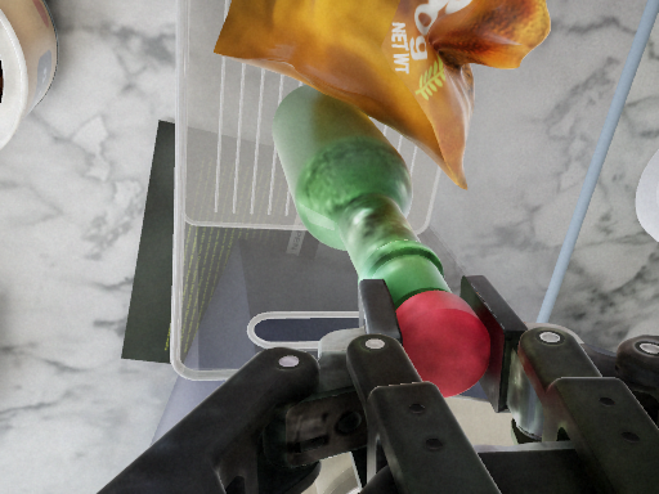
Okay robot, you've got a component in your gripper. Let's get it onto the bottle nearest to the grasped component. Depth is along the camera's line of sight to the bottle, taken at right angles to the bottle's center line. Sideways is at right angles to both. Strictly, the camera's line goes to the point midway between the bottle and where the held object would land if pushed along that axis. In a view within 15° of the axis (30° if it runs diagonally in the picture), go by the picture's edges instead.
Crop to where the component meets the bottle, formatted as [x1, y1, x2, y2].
[330, 230, 490, 390]
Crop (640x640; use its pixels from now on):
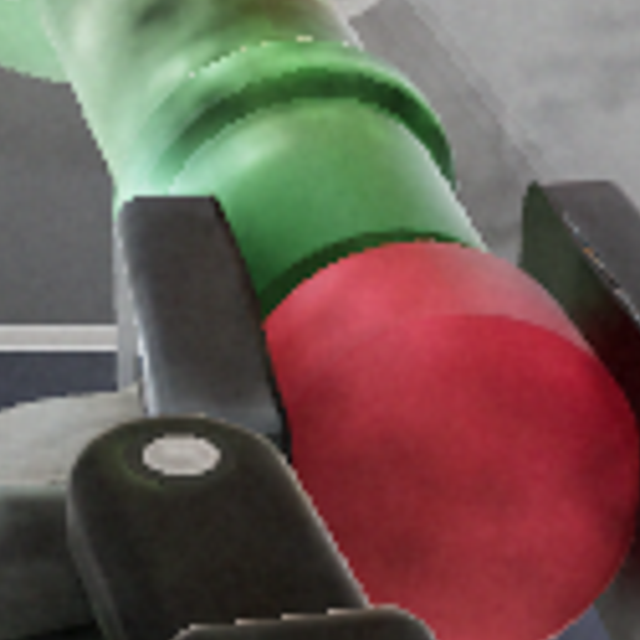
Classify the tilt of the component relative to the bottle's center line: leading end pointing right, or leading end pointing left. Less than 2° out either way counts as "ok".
ok
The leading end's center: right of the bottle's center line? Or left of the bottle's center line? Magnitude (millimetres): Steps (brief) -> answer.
Leading end at [407, 410], bottle at [372, 360]
Gap along the axis ≈ 6.2 mm
Pushed straight on, it lands at [377, 356]
Its miss has a component of 6.5 px right
Scale that way ≈ 14.67 px/mm
Offset = 6.5 / 14.67 = 0.4 mm
=> 0.4 mm right
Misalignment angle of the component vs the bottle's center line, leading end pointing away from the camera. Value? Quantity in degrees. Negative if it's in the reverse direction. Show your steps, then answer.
Leading end at [407, 410]
10 mm back along its center line: [444, 478]
If it were straight, that would be at [460, 507]
The difference has a component of 29.6 px towards the camera
At about 11.89 px/mm, that's 29.6 / 11.89 = 2.5 mm
Its back end leans asin(2.5 / 10) = 14° that way, so its leading end points away from the camera
=> +14
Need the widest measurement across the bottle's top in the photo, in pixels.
310
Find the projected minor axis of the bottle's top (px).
238
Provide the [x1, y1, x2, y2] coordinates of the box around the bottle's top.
[222, 228, 519, 484]
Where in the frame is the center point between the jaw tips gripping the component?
[360, 310]
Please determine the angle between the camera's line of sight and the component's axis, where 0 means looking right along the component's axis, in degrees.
28
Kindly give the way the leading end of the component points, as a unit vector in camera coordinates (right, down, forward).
[-0.07, -0.28, 0.96]
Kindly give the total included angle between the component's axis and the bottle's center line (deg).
14
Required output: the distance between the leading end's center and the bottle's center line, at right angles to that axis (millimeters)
0.5
